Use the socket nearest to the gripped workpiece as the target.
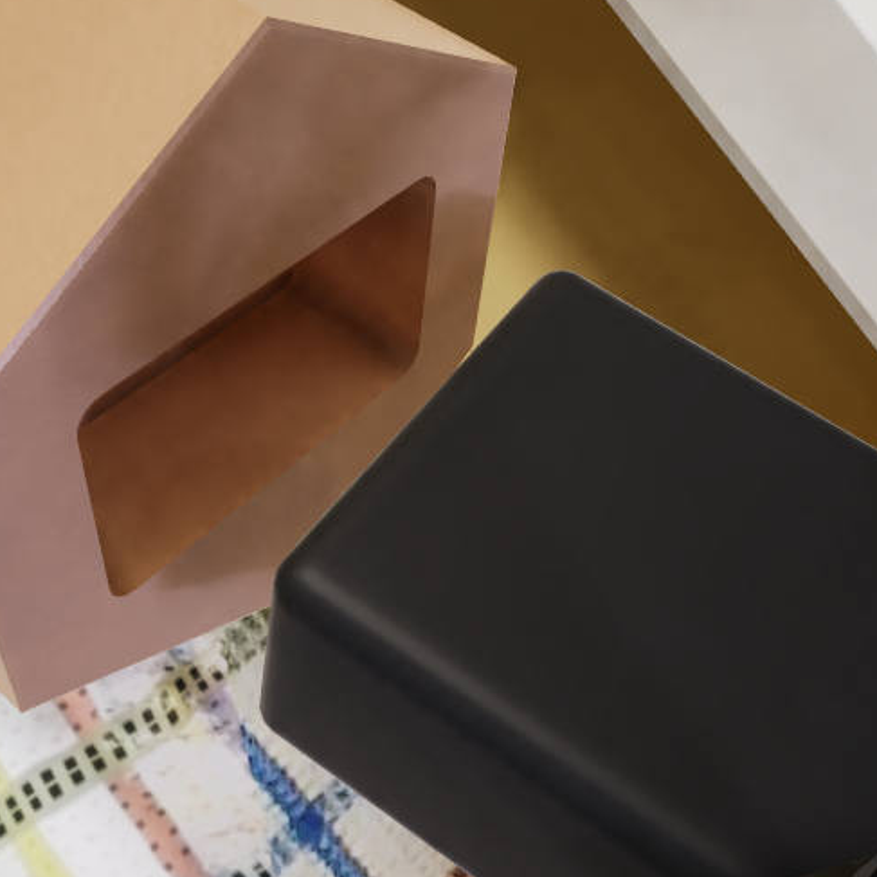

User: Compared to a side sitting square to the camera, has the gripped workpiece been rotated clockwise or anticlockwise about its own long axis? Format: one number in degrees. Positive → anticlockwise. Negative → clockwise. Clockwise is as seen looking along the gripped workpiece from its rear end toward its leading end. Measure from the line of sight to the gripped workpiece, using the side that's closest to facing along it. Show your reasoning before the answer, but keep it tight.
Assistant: Across its leading end, its midline runs from [257, 647] to [520, 347]
Square to the camera, that would run from [274, 677] to [528, 288]
So it's rolled about 33° clockwise
So: -33

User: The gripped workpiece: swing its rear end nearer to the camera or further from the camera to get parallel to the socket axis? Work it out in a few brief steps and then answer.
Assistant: If it were straight, the gripped workpiece would be seen about 69° from end-on
It's seen about 77° from end-on
Its rear end leans 77 - 69 = 8° further from the camera, so its leading end points nearer to the camera
So: nearer

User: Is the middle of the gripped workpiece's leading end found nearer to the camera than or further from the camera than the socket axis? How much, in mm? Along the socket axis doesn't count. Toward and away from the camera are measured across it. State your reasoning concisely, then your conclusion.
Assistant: Leading end at [402, 482], socket at [277, 385]
Gap along the axis ≈ 27.5 mm
Pushed straight in, it lands at [275, 389]
Its miss has a component of 1.2 px further from the camera
Scale that way ≈ 2.96 px/mm
Offset = 1.2 / 2.96 = 0.4 mm
So: further, 0.4 mm

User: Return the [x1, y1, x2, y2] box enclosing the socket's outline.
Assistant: [71, 166, 438, 607]

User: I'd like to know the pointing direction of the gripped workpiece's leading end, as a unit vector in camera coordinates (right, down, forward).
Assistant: [-0.82, -0.53, 0.22]

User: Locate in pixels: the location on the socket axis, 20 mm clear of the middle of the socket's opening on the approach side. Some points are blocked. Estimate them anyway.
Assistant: [368, 451]

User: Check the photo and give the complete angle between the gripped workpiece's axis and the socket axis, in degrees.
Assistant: 9°
